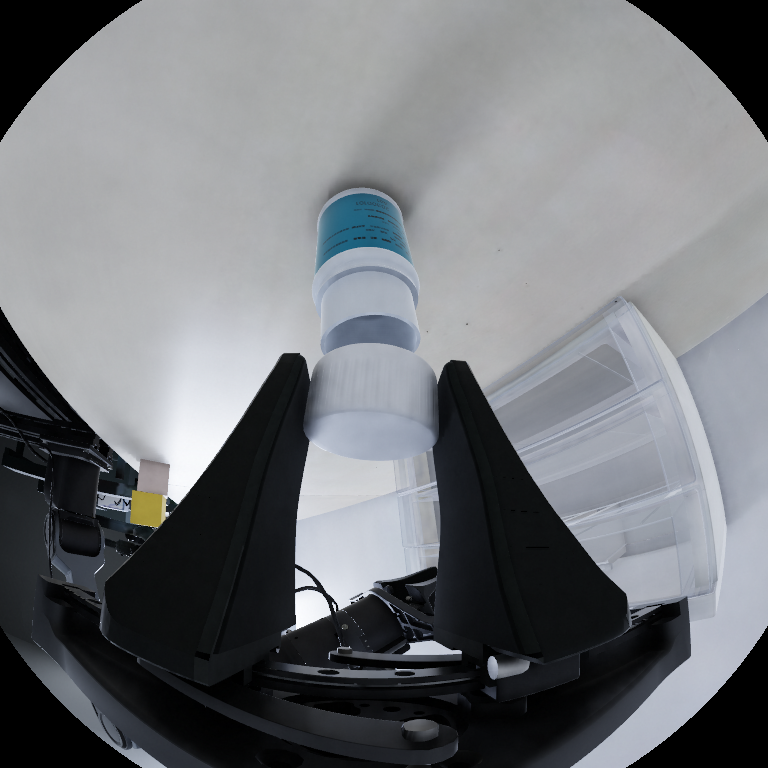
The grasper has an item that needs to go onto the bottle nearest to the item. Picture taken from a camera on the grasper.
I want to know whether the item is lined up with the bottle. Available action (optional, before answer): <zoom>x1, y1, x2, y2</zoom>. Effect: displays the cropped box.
<zoom>280, 290, 510, 520</zoom>
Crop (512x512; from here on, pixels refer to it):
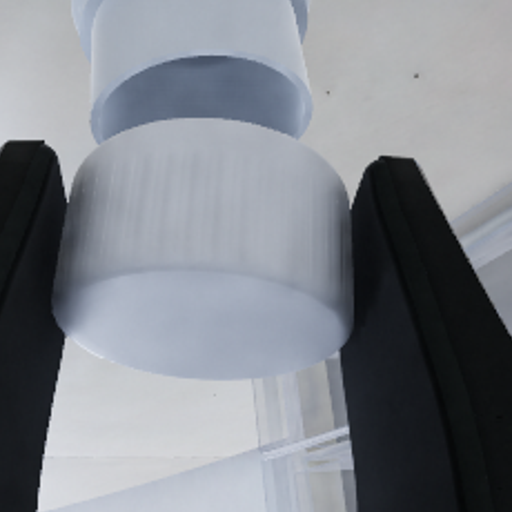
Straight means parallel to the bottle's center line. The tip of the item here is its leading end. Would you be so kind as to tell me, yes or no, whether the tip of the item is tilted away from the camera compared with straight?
Yes
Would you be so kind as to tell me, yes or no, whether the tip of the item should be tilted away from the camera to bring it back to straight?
No
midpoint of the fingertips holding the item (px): (208, 212)
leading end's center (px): (210, 205)
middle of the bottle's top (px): (202, 122)
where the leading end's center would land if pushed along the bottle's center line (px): (202, 123)
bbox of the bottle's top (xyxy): [90, 48, 313, 178]
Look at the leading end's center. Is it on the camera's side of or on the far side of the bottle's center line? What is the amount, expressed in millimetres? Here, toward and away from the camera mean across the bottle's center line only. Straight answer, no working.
far side, 0.4 mm
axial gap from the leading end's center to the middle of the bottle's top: 12.8 mm
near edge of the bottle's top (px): (195, 48)
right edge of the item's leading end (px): (348, 208)
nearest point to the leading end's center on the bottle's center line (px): (209, 203)
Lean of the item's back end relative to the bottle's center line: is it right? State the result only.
no
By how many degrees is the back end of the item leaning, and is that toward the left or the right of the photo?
8.0°, toward the left.
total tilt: 9.5°
